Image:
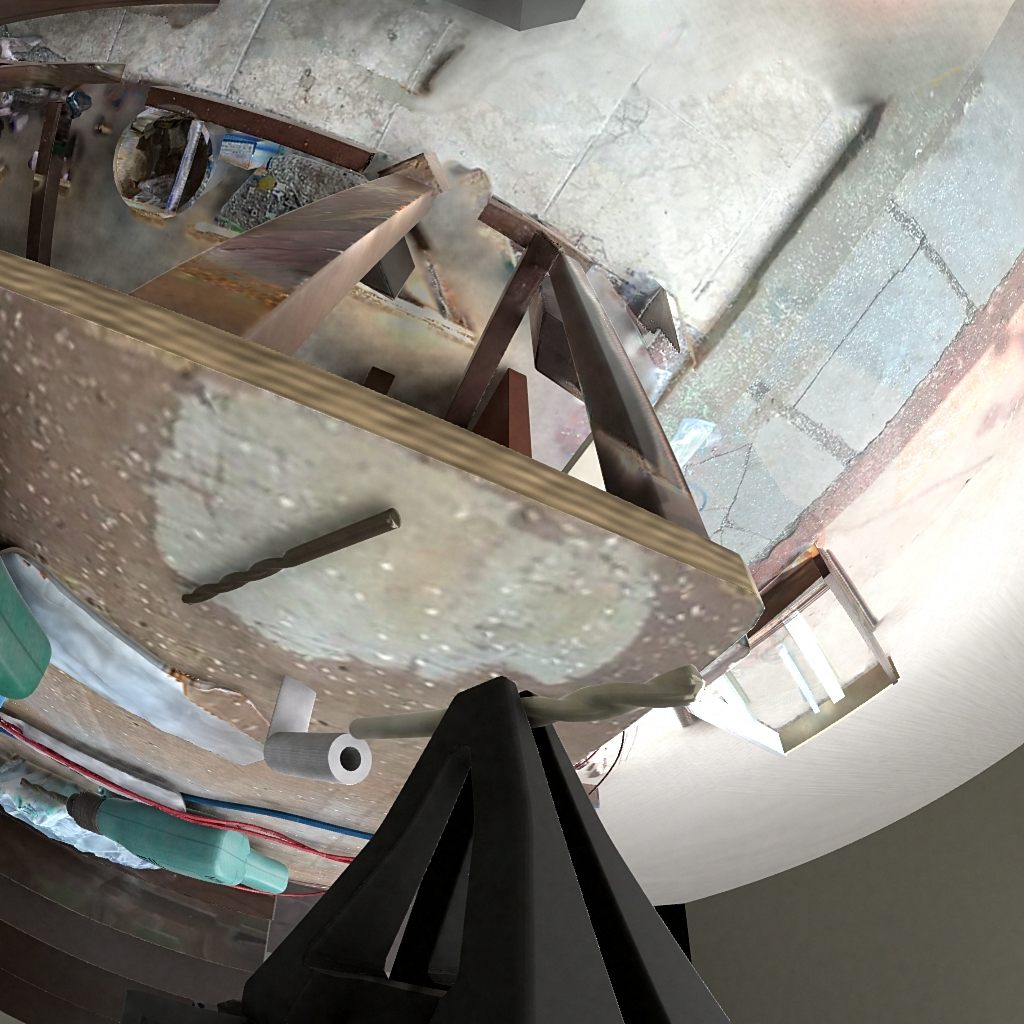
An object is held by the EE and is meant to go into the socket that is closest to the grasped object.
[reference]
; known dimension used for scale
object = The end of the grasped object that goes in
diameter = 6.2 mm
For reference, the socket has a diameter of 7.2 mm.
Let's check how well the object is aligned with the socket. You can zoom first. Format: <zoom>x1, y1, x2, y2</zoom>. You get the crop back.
<zoom>300, 630, 450, 780</zoom>
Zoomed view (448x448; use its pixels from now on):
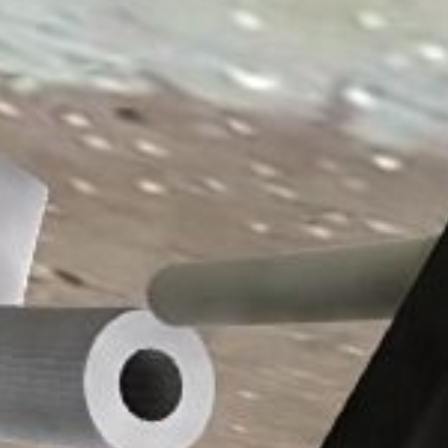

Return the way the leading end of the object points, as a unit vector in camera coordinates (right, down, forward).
[-0.71, 0.35, 0.61]

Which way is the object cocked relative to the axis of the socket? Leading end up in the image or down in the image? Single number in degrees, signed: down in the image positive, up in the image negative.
1

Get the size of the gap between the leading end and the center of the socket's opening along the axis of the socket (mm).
4.6 mm

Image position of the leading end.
(174, 294)

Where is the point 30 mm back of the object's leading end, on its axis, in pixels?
(361, 282)

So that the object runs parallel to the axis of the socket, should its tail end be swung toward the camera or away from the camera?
away

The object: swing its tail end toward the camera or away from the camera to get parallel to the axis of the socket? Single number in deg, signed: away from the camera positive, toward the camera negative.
5

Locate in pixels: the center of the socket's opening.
(151, 385)

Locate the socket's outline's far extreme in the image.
(183, 385)

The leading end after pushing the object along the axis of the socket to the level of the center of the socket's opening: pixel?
(147, 295)

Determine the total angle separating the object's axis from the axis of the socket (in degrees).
5°
